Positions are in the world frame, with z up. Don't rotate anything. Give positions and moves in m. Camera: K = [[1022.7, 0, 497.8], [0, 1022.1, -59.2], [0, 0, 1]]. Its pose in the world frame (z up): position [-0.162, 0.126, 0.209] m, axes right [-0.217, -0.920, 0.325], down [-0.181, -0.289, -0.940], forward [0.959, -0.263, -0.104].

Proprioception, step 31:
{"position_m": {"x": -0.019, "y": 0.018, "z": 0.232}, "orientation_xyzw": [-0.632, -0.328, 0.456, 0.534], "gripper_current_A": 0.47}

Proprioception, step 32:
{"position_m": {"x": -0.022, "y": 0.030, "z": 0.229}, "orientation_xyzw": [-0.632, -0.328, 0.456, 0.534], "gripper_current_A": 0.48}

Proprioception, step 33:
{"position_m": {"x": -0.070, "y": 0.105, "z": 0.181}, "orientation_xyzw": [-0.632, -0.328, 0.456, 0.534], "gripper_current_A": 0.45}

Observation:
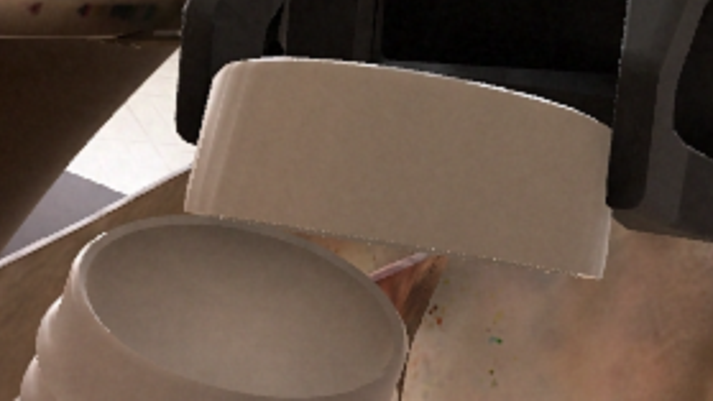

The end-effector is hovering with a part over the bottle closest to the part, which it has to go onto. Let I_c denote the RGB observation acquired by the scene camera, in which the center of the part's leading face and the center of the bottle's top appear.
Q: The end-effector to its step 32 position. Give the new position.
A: {"x": -0.022, "y": 0.030, "z": 0.229}
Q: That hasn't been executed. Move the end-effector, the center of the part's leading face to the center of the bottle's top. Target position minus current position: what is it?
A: {"x": 0.006, "y": 0.011, "z": -0.011}
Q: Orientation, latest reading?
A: [-0.632, -0.328, 0.456, 0.534]
